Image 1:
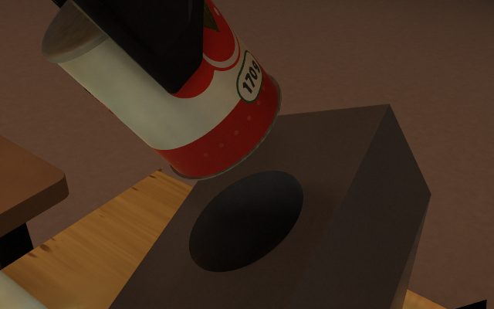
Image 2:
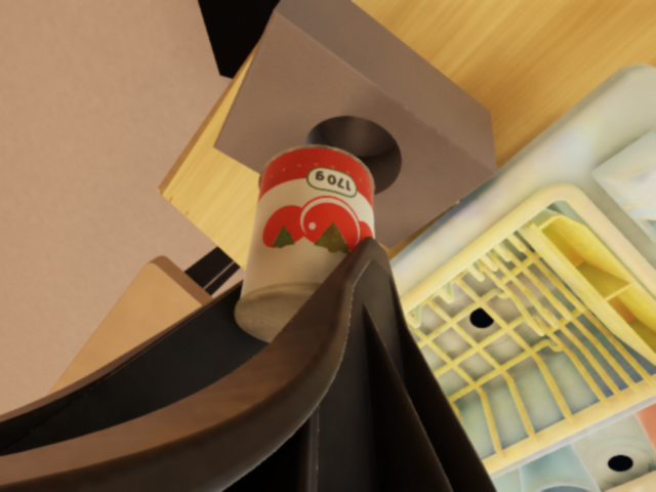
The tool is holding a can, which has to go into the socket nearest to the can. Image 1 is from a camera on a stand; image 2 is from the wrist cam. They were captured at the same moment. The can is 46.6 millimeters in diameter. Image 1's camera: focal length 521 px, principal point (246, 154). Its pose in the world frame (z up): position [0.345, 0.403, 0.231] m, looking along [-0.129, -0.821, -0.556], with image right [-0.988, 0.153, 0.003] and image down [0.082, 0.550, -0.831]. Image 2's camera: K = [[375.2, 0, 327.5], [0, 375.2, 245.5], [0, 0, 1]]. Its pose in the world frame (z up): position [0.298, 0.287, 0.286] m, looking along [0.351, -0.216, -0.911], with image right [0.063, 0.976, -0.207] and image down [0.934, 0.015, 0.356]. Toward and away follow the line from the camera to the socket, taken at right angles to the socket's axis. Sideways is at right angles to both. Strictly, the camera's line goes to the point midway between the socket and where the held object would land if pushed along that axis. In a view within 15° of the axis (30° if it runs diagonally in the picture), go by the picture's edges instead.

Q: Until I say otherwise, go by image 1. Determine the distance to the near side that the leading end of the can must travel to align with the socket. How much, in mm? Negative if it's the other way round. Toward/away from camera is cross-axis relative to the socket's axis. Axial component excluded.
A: 4
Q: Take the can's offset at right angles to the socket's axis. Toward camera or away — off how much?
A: 4 mm away from the camera.
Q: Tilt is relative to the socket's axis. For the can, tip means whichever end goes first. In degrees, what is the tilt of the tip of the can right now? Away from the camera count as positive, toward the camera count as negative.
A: +8°
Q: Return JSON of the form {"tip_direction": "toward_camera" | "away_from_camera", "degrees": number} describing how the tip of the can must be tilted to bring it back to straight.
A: {"tip_direction": "toward_camera", "degrees": 8}
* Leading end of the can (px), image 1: (222, 123)
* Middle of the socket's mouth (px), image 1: (244, 217)
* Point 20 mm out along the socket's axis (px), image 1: (215, 180)
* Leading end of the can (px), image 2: (316, 190)
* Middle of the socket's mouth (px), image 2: (350, 160)
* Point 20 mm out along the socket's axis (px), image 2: (343, 189)
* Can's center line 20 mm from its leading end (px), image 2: (314, 229)
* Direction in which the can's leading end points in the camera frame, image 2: [0.03, -0.82, 0.57]
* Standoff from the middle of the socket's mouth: 34 mm
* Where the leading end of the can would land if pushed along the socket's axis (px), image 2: (332, 139)
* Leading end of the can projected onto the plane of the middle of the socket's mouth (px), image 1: (269, 191)
